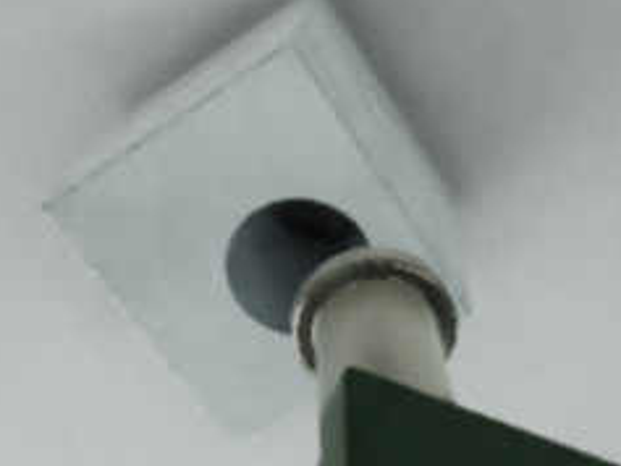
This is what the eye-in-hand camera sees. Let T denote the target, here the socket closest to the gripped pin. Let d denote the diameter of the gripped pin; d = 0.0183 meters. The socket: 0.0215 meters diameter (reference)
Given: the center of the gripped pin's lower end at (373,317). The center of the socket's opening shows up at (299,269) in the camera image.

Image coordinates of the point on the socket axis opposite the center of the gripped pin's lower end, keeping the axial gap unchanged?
(276,375)

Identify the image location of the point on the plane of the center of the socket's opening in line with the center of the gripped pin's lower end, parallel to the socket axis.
(379,219)

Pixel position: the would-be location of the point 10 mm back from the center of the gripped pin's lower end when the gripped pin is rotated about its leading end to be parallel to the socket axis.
(370,360)

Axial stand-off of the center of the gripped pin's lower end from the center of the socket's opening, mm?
31 mm

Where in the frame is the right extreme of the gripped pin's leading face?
(452,325)

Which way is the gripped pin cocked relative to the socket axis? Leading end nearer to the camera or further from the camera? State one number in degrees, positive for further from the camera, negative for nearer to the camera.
-3

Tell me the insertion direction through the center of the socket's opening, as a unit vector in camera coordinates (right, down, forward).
[0.06, -0.44, 0.89]

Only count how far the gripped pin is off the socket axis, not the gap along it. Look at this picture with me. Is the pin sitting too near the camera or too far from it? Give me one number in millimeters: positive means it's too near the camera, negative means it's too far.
+9 mm

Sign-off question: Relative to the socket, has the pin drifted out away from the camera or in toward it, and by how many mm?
In toward the camera, 9 mm

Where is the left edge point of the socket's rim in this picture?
(225,258)

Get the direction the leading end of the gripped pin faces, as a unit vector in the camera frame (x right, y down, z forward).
[-0.04, -0.50, 0.87]

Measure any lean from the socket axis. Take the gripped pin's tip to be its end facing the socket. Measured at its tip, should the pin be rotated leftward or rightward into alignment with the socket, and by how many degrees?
Rightward, 6°
